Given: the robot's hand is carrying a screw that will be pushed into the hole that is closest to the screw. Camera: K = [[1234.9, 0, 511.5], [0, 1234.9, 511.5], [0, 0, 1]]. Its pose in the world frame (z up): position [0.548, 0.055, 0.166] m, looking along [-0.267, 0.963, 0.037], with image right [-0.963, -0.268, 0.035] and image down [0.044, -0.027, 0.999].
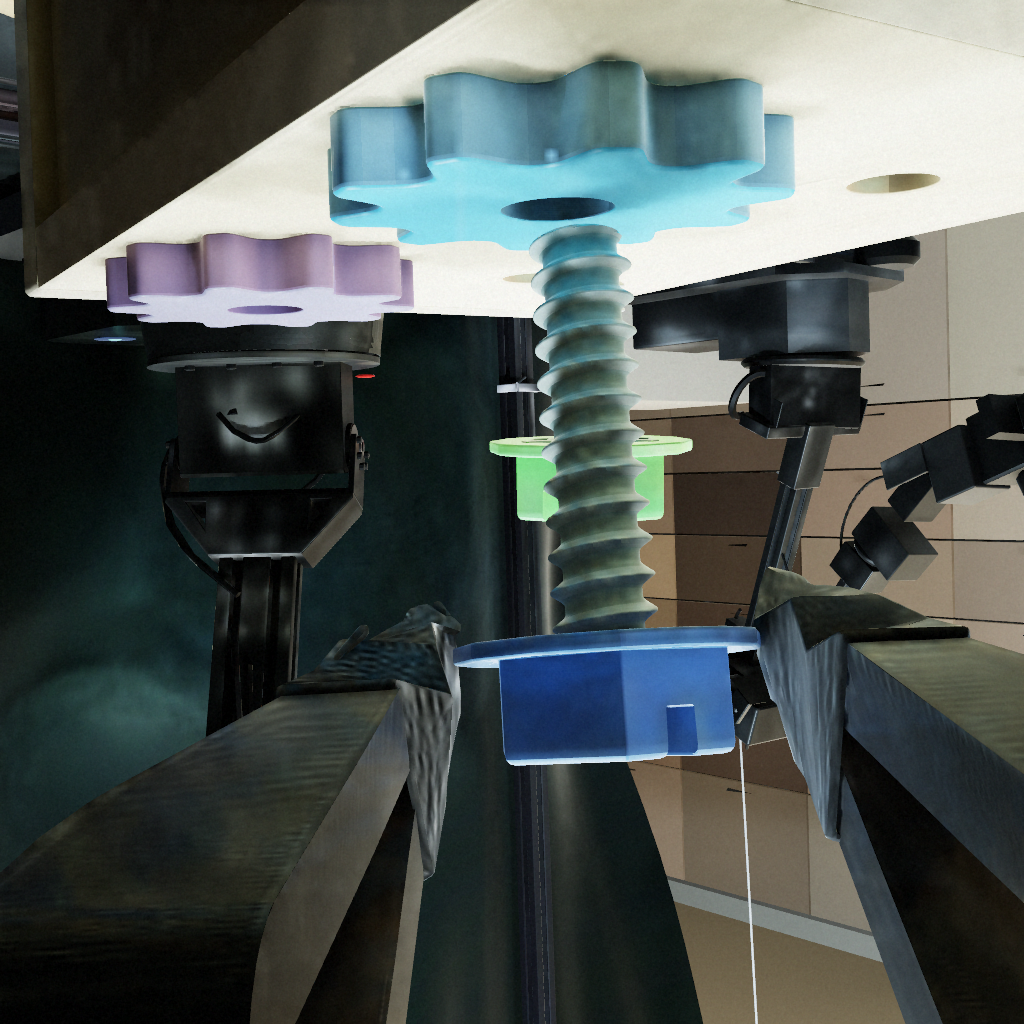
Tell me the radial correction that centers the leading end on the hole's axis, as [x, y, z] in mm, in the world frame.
[1.6, 0.9, 0.0]
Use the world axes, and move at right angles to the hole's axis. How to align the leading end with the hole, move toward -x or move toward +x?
+x
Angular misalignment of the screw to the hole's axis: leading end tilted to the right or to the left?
Left
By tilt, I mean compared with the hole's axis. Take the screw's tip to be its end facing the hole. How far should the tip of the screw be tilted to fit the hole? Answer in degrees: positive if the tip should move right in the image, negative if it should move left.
+2°
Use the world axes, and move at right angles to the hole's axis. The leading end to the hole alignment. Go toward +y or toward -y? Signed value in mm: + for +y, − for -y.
1
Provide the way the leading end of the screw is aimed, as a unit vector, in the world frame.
[-0.03, 0.20, -0.98]
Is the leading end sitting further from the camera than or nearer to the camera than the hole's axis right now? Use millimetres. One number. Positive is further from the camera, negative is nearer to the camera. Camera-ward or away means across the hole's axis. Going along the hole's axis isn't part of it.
0
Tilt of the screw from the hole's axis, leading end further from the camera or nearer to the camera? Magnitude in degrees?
11° further
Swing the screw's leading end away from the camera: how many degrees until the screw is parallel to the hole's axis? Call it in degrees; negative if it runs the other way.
-11
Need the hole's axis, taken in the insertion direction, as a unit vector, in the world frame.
[0.00, 0.00, -1.00]
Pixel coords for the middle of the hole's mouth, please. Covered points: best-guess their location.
[557, 210]
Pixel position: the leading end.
[574, 237]
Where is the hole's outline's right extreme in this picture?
[614, 207]
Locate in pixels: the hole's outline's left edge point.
[500, 212]
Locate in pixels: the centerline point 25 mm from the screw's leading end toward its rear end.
[588, 446]
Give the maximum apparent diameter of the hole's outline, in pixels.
114
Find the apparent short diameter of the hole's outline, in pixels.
23
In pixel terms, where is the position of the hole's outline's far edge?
[558, 221]
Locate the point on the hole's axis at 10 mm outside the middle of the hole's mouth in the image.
[560, 296]
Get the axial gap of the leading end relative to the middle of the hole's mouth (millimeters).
3
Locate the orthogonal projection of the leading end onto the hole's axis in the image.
[558, 238]
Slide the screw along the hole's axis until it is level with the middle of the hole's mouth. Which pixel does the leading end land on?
[573, 208]
